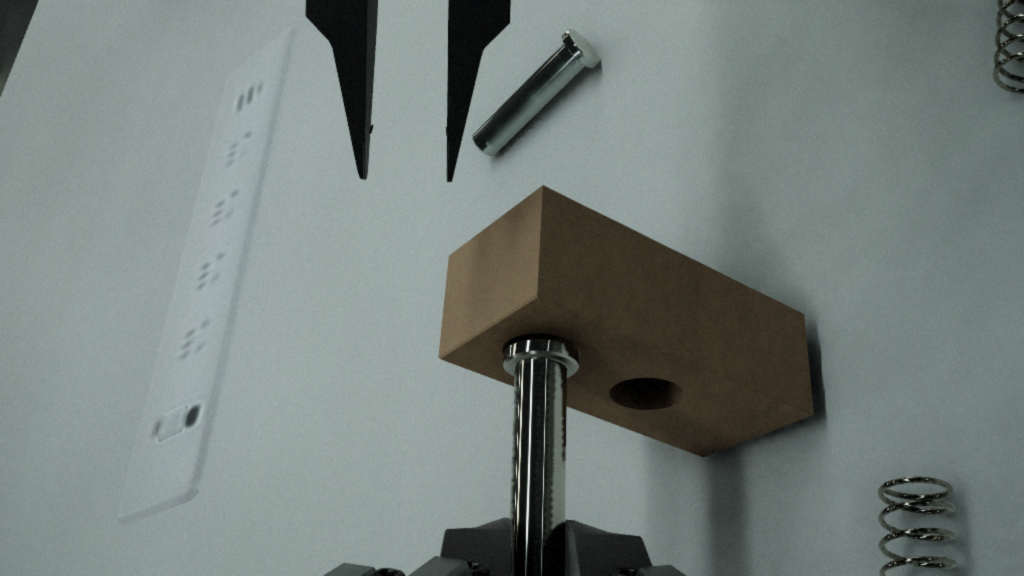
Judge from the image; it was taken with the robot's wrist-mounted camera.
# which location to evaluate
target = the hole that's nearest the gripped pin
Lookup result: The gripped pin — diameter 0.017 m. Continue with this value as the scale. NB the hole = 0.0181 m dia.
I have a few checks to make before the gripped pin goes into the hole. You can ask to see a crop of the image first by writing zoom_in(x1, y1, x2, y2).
zoom_in(270, 126, 720, 576)
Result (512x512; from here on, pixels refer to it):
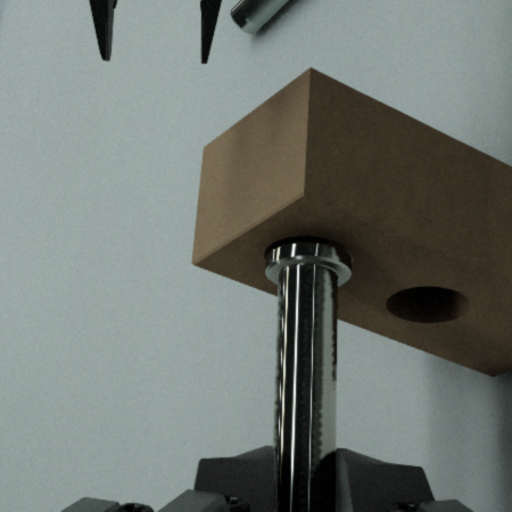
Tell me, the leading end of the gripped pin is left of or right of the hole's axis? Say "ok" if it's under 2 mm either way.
ok
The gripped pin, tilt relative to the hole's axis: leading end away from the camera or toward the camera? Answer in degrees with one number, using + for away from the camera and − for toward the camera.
-4
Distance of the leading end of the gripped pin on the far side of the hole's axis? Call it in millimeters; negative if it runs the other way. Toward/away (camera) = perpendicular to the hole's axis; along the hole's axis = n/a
-3.9
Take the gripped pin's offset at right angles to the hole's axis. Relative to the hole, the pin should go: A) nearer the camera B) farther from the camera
B
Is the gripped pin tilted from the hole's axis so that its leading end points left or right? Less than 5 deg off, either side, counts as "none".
none
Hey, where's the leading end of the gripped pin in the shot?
(308, 259)
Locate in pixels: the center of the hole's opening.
(308, 257)
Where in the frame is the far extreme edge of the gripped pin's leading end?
(307, 276)
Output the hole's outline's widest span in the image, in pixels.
89 px
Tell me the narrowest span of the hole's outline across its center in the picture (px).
42 px
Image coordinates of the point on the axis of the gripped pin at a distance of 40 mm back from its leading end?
(304, 458)
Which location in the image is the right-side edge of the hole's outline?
(353, 259)
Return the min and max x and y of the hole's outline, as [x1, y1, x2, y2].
[264, 235, 352, 277]
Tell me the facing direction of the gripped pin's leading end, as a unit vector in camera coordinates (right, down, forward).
[0.03, -0.88, 0.46]
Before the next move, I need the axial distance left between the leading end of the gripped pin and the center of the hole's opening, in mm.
2.4 mm
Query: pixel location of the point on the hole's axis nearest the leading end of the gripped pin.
(308, 268)
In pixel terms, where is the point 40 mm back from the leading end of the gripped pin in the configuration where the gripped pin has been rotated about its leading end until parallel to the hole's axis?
(299, 453)
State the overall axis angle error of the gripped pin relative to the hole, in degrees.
4 deg
